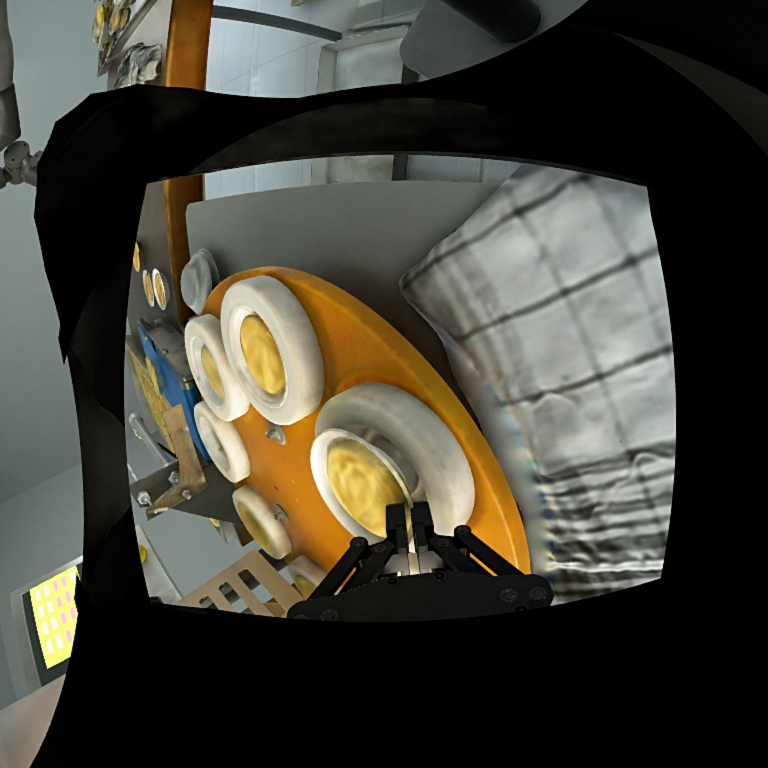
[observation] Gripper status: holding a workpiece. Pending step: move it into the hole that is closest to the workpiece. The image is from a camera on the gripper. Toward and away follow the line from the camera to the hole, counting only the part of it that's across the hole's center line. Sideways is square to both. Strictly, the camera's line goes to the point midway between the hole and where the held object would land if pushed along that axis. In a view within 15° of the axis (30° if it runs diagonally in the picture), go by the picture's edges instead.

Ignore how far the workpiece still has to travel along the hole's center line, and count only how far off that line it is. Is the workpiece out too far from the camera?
No
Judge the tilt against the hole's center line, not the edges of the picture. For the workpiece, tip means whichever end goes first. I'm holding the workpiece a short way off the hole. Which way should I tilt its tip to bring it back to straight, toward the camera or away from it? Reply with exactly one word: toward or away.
toward
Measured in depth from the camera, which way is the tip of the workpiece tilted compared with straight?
Away from the camera
